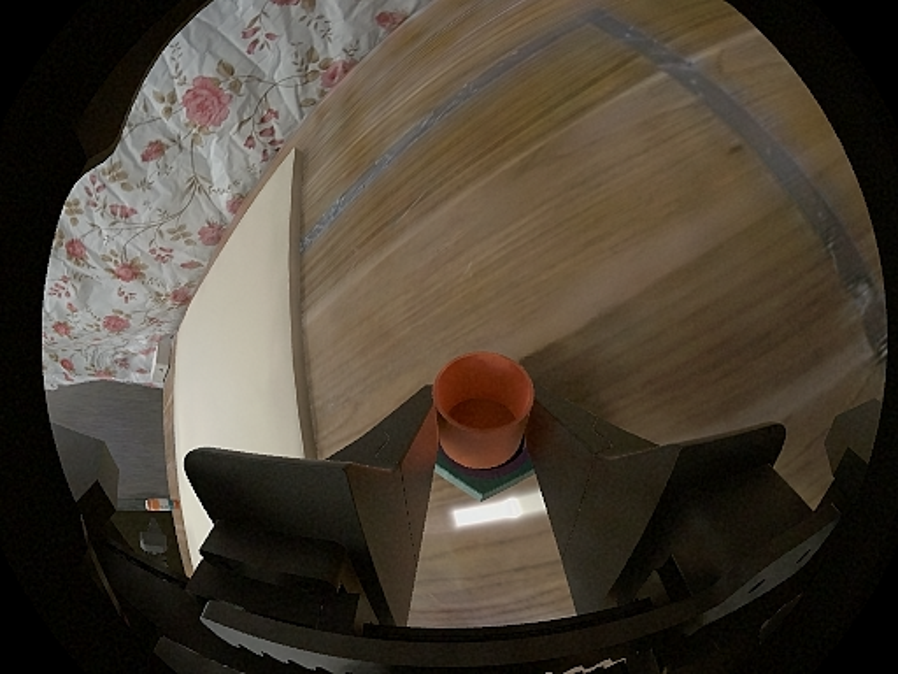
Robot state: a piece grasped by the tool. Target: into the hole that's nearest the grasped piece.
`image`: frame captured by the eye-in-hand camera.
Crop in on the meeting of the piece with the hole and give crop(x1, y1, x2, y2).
crop(380, 340, 580, 540)
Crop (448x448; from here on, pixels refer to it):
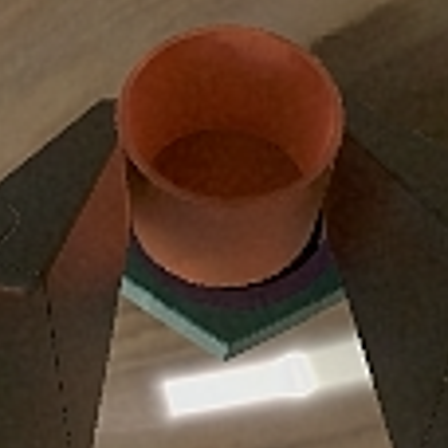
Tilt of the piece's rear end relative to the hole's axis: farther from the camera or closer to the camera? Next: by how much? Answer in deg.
Farther, 11.4 degrees
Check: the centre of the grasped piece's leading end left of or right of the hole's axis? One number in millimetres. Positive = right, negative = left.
-2.1
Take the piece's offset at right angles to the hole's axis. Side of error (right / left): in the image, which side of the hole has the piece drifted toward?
Left
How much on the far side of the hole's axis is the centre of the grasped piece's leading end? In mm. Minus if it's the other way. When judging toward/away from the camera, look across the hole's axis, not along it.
-4.3
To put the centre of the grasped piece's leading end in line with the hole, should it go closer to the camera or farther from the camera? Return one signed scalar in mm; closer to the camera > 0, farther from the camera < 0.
-4.3
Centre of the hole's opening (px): (237, 193)
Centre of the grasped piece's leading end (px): (222, 204)
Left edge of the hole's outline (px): (139, 185)
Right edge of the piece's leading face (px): (315, 211)
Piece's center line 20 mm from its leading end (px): (229, 130)
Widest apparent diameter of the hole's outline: 196 px
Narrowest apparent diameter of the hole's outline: 183 px
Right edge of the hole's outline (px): (334, 199)
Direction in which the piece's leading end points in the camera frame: [0.03, 0.70, 0.71]
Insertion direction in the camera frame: [0.07, 0.55, 0.83]
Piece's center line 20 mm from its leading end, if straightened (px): (225, 157)
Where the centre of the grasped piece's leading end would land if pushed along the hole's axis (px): (222, 217)
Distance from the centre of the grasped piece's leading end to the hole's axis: 4.8 mm
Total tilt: 11.4 degrees
